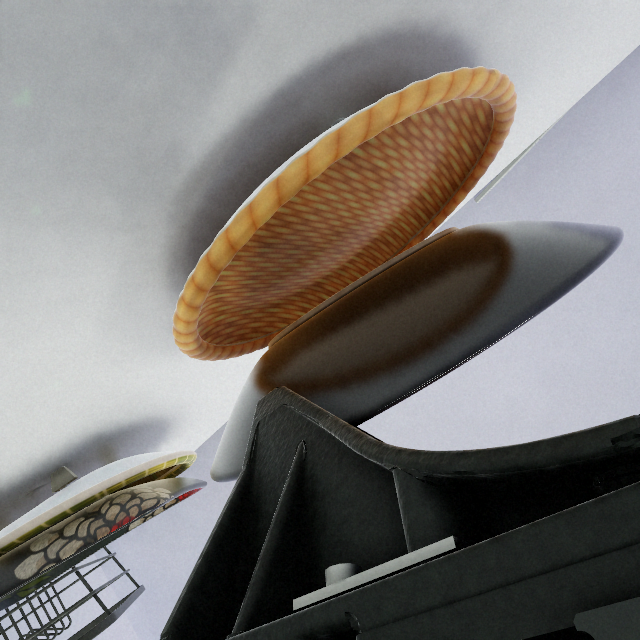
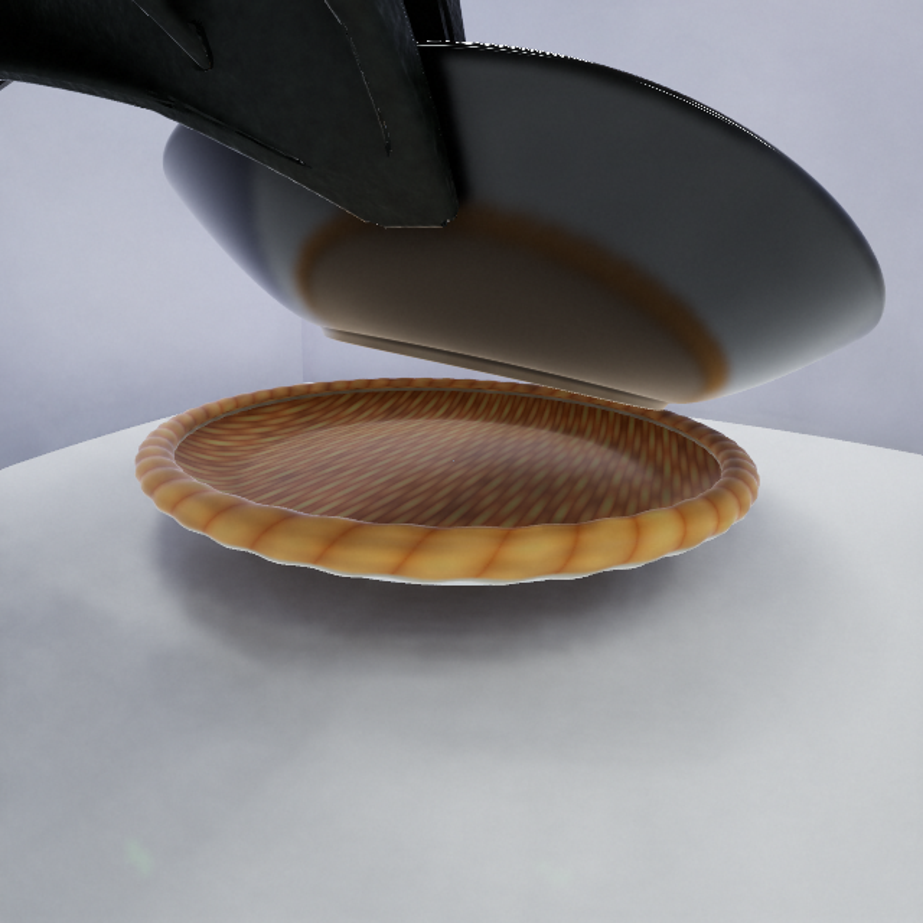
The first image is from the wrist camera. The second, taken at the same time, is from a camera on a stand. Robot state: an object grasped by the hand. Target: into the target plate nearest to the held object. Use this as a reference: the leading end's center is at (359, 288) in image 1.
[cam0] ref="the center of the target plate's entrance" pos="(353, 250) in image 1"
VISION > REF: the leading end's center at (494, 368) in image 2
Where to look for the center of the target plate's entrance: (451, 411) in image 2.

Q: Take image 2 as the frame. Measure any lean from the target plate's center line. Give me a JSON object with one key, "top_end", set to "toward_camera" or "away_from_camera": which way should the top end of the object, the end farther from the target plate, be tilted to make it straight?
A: {"top_end": "toward_camera"}
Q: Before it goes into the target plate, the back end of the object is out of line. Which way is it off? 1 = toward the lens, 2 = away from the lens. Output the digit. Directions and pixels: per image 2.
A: 2
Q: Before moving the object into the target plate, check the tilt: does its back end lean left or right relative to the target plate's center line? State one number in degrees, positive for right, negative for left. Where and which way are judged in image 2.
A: 9.3
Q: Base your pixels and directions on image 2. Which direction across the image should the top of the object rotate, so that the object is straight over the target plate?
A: Left
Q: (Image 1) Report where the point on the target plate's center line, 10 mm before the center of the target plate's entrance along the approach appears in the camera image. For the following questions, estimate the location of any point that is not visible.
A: (366, 267)
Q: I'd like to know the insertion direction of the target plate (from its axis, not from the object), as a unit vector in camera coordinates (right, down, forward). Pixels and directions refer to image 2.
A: [-0.04, 0.96, 0.29]
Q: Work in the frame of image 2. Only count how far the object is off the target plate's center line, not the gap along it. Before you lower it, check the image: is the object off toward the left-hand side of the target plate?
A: No
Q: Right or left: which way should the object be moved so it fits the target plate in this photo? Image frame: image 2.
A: left
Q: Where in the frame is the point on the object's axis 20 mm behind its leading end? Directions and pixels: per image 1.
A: (381, 323)
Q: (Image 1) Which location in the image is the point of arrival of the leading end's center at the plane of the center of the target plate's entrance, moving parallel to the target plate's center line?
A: (342, 265)
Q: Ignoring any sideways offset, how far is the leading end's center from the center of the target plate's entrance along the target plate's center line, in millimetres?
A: 13.9 mm
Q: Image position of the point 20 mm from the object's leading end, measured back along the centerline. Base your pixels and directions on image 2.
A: (508, 304)
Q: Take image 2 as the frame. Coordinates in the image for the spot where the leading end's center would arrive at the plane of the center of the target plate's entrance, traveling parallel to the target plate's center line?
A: (491, 412)
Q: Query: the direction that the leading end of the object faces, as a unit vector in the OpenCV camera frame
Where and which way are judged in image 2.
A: [-0.20, 0.95, 0.23]
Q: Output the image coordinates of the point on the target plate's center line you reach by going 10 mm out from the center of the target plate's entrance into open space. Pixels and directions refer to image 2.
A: (452, 379)
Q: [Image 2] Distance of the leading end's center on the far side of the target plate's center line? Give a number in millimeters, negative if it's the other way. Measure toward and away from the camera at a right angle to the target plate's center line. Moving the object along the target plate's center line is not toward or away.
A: 1.5
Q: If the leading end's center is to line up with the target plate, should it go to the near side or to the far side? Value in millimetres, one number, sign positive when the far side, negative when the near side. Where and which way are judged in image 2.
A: -1.5
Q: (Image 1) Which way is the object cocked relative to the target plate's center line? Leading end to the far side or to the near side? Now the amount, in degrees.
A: 8.5 degrees to the near side
